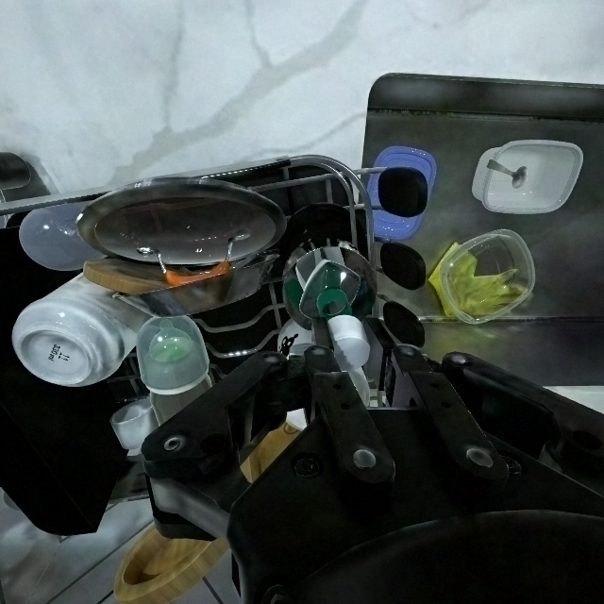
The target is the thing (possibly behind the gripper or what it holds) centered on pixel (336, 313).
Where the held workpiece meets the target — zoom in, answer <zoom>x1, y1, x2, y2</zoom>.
<zoom>310, 270, 420, 380</zoom>
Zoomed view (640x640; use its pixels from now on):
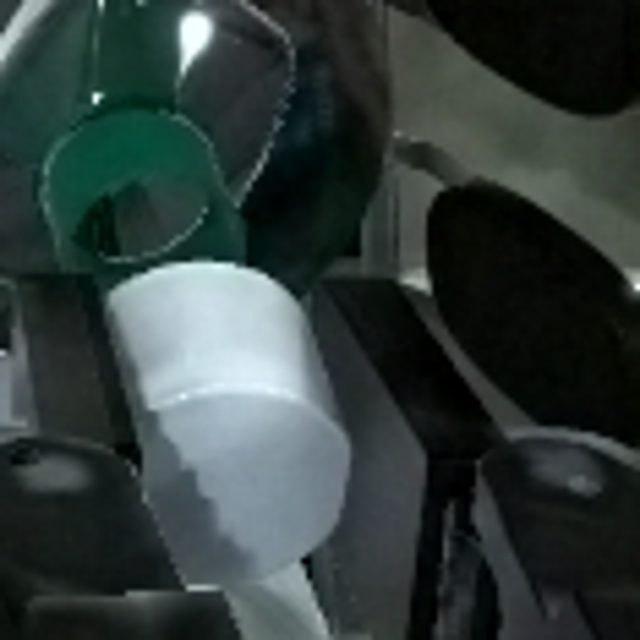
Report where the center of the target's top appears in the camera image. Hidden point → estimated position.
(153, 253)
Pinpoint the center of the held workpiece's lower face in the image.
(189, 362)
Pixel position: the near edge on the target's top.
(127, 173)
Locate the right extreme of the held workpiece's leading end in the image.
(310, 327)
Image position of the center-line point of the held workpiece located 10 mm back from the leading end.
(207, 431)
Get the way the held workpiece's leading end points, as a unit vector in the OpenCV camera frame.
[-0.05, -0.54, 0.84]
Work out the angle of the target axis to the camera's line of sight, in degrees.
29
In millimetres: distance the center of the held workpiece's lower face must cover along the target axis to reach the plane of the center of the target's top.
27.7 mm
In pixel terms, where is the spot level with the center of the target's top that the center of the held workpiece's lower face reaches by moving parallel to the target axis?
(145, 229)
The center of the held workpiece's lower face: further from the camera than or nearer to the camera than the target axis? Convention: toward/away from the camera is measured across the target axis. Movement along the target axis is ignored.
nearer
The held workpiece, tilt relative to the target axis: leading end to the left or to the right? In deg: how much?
2° right
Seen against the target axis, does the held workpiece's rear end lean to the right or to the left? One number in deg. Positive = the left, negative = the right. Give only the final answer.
2
